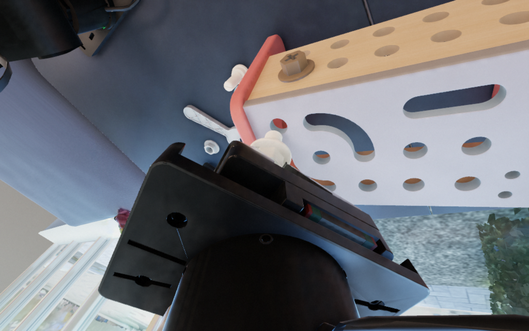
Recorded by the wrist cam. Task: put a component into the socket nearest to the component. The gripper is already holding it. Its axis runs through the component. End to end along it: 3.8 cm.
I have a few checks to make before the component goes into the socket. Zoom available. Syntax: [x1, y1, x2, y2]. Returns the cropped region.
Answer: [220, 60, 320, 160]
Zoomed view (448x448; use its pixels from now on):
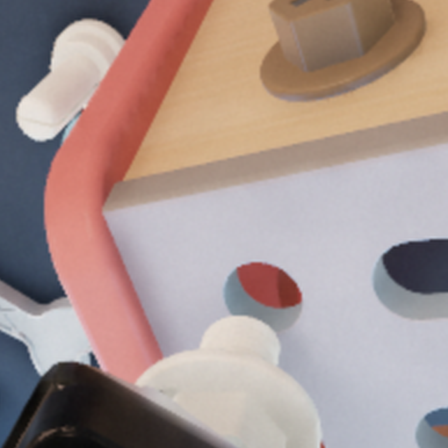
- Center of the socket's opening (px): (262, 298)
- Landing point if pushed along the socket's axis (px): (259, 310)
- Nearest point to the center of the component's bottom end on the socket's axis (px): (247, 329)
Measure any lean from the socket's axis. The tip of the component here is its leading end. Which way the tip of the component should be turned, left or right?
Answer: It should be turned to the right.
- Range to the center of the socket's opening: 19.7 cm
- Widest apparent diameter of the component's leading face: 70 px
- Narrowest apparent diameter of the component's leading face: 57 px
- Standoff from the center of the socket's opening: 1.03 cm
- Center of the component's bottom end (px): (244, 341)
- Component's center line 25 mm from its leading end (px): (225, 428)
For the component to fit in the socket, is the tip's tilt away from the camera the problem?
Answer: Yes
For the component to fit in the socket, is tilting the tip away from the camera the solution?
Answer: No
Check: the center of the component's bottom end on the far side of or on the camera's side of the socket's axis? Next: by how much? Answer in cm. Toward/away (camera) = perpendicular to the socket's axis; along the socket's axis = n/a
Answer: Far side, 0.28 cm
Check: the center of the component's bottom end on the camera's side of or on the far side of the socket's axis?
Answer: Far side
